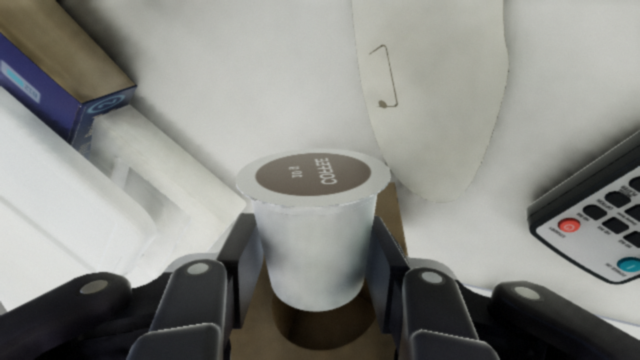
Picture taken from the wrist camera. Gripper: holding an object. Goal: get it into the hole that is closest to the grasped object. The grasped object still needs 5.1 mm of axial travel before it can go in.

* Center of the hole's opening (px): (325, 294)
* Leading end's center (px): (317, 275)
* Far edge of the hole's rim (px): (314, 256)
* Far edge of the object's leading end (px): (309, 247)
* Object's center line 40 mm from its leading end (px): (313, 183)
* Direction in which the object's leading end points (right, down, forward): [0.03, 0.92, 0.39]
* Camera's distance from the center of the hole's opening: 12.2 cm
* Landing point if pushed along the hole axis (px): (319, 283)
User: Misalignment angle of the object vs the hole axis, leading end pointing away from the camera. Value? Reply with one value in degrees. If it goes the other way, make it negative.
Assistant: -6
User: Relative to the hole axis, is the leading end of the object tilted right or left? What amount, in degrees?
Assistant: Left, 10°
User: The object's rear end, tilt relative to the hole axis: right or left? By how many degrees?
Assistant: Right, 10°
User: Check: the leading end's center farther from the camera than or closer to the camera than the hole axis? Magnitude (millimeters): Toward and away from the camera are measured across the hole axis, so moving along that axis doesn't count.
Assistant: Farther, 5.7 mm
